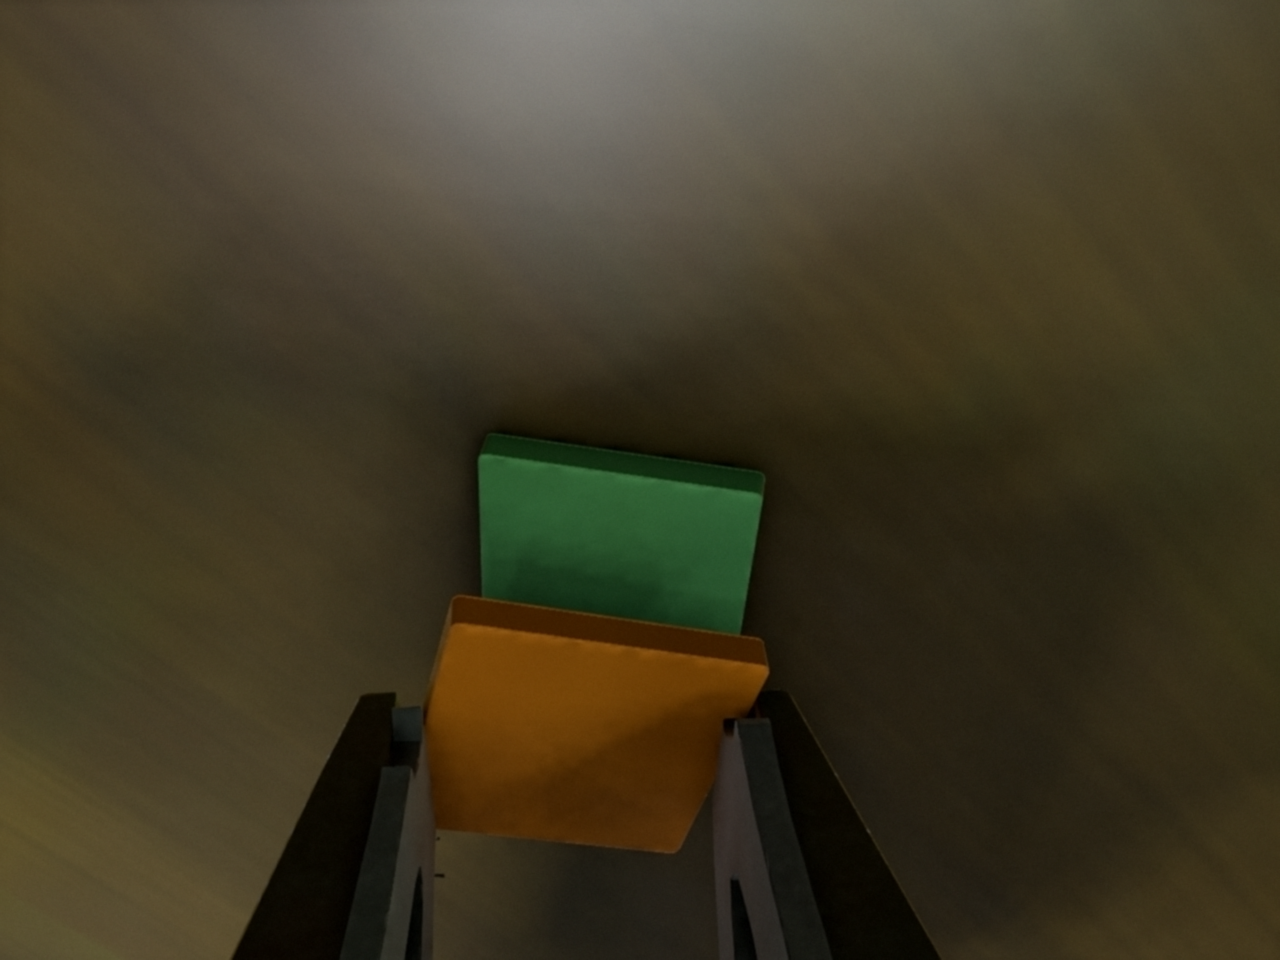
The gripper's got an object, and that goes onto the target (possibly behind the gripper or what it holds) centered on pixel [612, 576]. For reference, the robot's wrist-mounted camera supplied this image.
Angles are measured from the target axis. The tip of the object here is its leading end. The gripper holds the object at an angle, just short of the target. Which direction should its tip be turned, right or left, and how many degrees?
Right, 12 degrees
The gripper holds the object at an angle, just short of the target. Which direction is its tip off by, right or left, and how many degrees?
Left, 12 degrees
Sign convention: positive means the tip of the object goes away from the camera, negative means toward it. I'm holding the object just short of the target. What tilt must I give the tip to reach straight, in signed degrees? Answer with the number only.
-4
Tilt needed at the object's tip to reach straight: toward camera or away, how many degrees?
Toward, 4°
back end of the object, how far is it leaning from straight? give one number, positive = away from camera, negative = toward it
-4°
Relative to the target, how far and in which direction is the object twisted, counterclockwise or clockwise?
It's twisted 13° clockwise.
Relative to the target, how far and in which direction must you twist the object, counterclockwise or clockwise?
Twist it 13° counterclockwise.
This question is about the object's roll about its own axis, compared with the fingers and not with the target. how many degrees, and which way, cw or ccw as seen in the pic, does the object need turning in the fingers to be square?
14° ccw
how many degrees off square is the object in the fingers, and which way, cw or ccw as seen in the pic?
14° cw
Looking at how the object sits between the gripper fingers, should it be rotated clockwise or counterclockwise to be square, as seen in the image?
Counterclockwise
